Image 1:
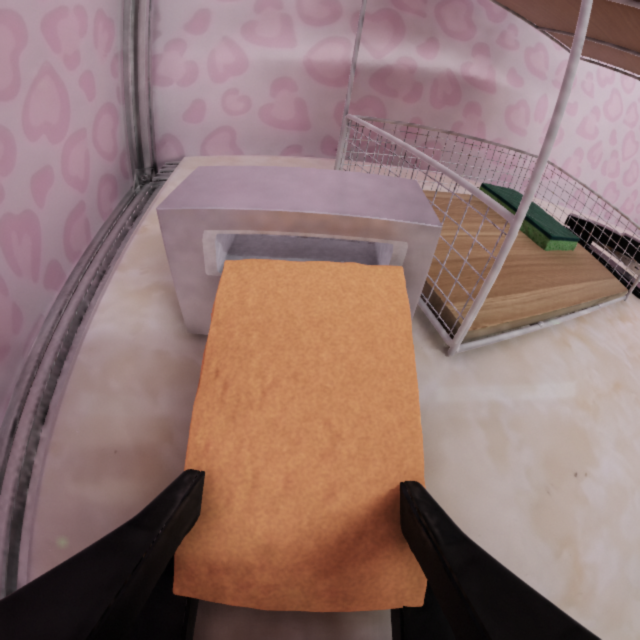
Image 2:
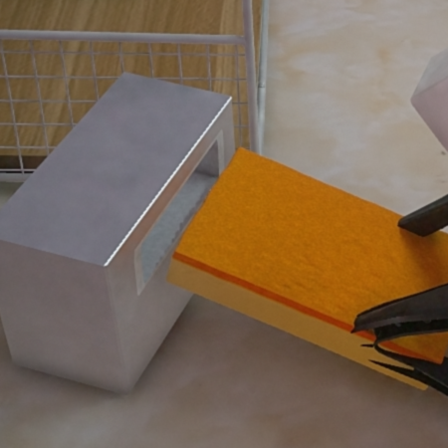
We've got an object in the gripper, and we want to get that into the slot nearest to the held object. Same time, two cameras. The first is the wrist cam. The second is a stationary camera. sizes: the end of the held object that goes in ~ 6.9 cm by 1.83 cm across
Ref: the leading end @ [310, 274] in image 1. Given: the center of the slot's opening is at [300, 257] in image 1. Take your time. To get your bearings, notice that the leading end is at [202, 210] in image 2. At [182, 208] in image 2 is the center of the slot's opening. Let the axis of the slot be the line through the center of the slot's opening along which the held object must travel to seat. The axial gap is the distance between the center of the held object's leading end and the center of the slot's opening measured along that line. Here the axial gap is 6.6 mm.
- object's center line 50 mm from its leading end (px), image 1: [303, 401]
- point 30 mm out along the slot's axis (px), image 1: [293, 309]
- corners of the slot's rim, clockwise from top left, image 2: [217, 138], [220, 175], [144, 283], [138, 245]
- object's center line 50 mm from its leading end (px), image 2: [315, 258]
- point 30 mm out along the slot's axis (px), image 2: [251, 225]
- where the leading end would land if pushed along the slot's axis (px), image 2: [187, 207]
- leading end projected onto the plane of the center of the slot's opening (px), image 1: [311, 264]
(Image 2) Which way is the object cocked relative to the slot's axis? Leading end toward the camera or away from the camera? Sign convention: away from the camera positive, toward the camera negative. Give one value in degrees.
-11
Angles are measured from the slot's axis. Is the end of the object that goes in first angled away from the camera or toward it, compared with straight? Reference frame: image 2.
toward
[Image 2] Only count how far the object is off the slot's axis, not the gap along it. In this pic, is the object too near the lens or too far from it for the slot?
Too far
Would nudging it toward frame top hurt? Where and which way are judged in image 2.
Yes
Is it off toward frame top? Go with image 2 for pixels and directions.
Yes
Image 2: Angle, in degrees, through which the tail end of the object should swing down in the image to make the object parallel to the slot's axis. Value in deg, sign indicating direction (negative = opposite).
-9
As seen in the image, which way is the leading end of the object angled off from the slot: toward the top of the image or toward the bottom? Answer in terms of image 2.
top
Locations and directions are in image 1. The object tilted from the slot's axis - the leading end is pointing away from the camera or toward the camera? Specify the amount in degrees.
toward, 15°
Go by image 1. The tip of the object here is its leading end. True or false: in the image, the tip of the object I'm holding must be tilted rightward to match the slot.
True
